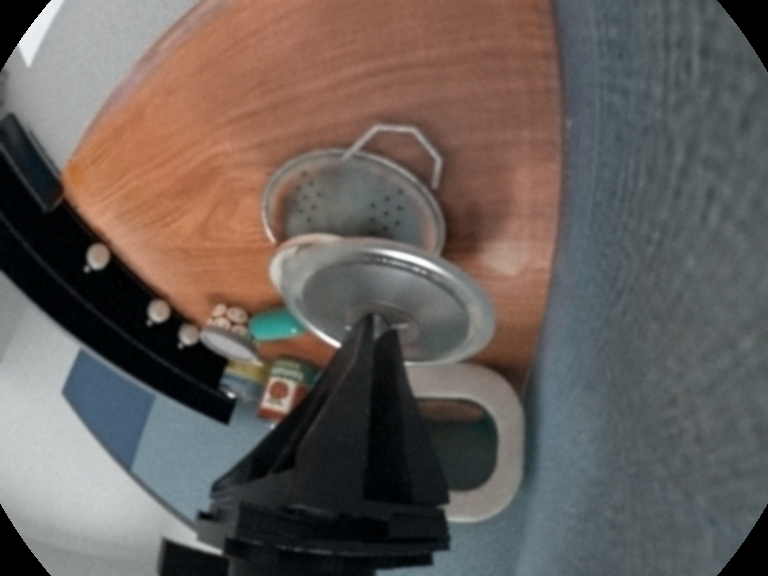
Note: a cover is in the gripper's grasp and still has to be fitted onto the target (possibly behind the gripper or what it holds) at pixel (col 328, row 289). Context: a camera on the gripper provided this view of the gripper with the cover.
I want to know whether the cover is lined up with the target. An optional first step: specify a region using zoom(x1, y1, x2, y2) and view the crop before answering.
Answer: zoom(210, 130, 620, 540)
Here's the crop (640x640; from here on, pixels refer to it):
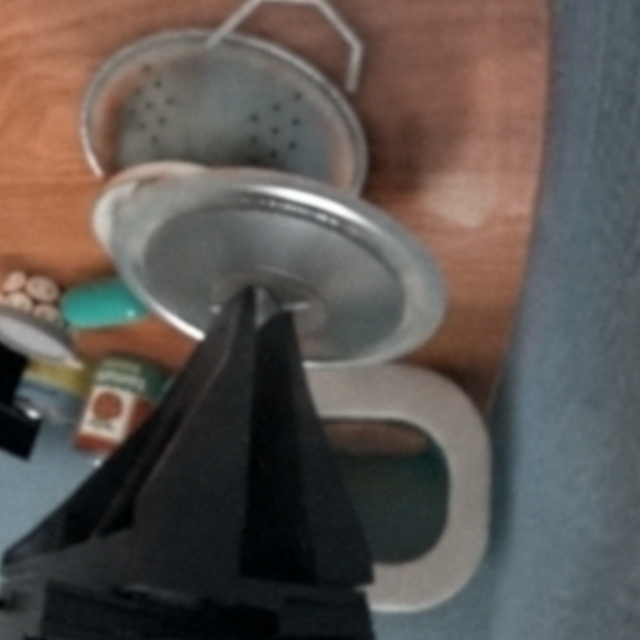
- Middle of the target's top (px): (184, 248)
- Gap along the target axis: 7.3 mm
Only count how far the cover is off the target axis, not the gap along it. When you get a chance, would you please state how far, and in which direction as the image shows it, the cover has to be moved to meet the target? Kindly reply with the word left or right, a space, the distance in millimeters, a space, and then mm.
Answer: left 29.2 mm
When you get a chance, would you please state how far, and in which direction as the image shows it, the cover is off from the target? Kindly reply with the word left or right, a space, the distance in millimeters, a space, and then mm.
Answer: right 29.2 mm
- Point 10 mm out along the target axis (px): (175, 275)
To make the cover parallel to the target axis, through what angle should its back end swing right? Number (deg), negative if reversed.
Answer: +2
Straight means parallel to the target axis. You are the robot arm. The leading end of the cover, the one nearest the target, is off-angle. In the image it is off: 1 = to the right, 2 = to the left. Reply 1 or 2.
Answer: 1
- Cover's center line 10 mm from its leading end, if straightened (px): (265, 322)
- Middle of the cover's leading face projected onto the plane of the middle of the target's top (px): (275, 273)
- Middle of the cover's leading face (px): (271, 293)
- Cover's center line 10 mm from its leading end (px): (264, 322)
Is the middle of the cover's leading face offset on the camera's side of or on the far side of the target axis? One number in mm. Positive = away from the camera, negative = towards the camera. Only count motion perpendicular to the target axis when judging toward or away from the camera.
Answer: 0.0
